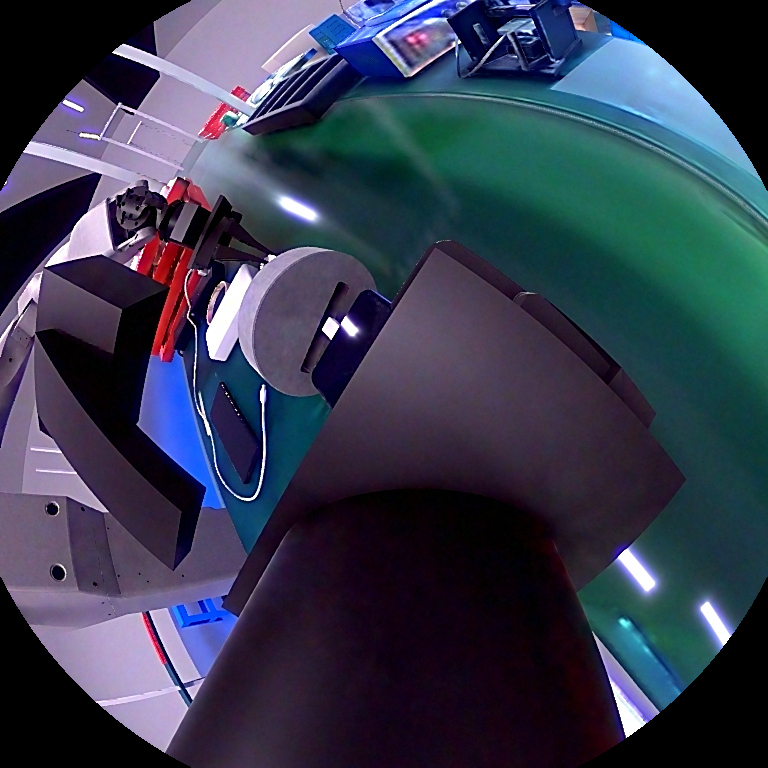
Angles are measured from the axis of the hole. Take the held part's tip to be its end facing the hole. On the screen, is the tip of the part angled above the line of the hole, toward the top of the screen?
Yes

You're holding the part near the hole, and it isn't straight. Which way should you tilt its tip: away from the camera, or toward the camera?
toward

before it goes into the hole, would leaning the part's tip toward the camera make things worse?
no

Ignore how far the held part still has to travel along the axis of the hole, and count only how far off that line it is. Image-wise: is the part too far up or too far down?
Too far up
